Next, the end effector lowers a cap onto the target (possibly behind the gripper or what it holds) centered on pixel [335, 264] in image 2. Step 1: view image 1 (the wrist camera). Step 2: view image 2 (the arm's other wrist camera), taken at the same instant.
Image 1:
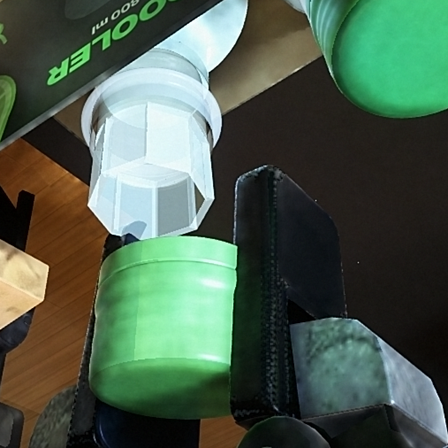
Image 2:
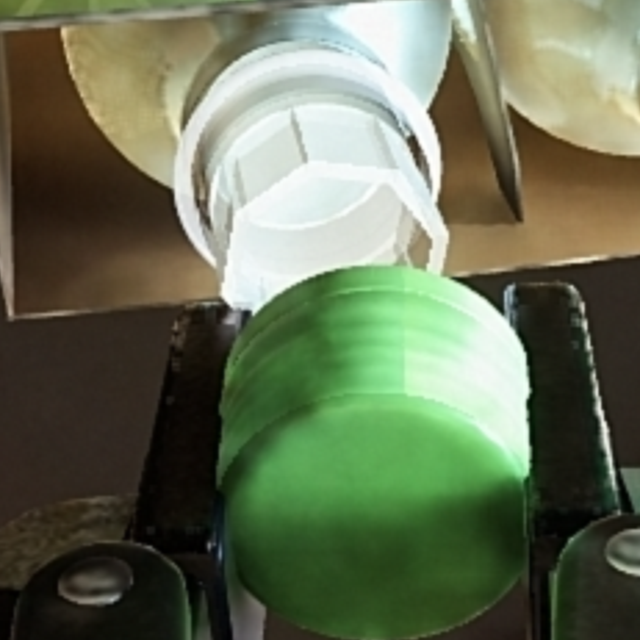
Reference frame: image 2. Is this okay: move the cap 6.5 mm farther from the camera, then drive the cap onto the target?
No. That move goes the wrong way. Swing the cap's tail end 10.5 degrees right and 3.6 degrees closer to the camera, pivoting on its leading end. Shift the cap 6.5 mm closer to the camera. Then guide it straight on.

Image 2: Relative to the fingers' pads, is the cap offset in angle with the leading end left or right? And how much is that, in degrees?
0.1 degrees left
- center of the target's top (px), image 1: (150, 202)
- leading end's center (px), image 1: (184, 277)
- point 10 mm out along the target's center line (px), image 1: (150, 250)
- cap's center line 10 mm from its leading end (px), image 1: (181, 342)
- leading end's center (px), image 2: (377, 392)
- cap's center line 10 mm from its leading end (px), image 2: (377, 468)
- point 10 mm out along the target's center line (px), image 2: (351, 316)
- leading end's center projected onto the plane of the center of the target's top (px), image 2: (356, 324)
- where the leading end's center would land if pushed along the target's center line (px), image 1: (181, 217)
